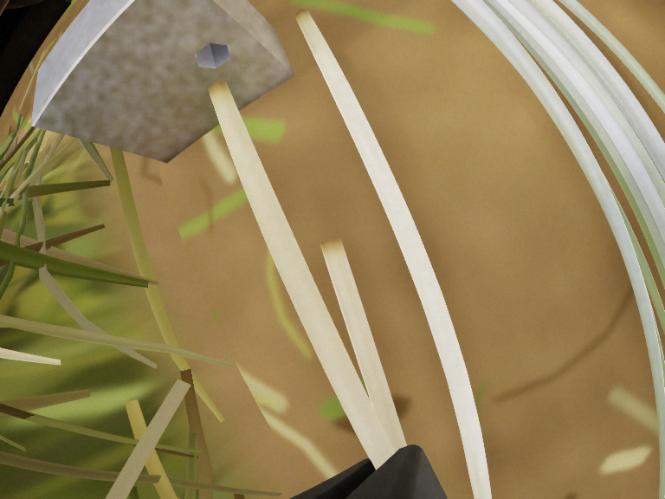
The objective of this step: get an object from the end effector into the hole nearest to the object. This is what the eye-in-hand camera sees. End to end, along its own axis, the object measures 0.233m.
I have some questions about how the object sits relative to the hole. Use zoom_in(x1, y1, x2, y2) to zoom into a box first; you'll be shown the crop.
zoom_in(80, 0, 320, 240)
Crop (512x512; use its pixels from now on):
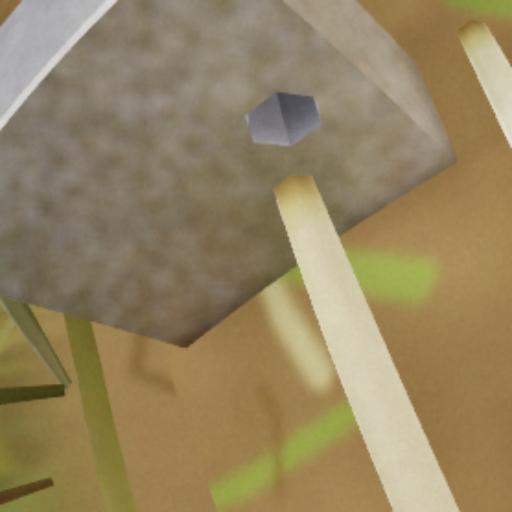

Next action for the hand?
Swing the object's rear end 6° to the left, pivoting on its leading end. Shift the object 0.2 cm away from the viewer. Then guide it straight in.

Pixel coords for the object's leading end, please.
(293, 188)

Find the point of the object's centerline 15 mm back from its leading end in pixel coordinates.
(349, 319)

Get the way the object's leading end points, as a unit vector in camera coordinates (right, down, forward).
[-0.44, -0.89, 0.11]

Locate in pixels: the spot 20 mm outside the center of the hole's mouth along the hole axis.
(325, 272)

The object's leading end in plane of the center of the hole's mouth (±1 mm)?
No

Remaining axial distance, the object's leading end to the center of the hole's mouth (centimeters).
1.1 cm

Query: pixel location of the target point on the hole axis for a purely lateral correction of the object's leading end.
(305, 199)

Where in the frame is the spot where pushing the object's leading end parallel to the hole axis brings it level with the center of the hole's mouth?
(273, 108)
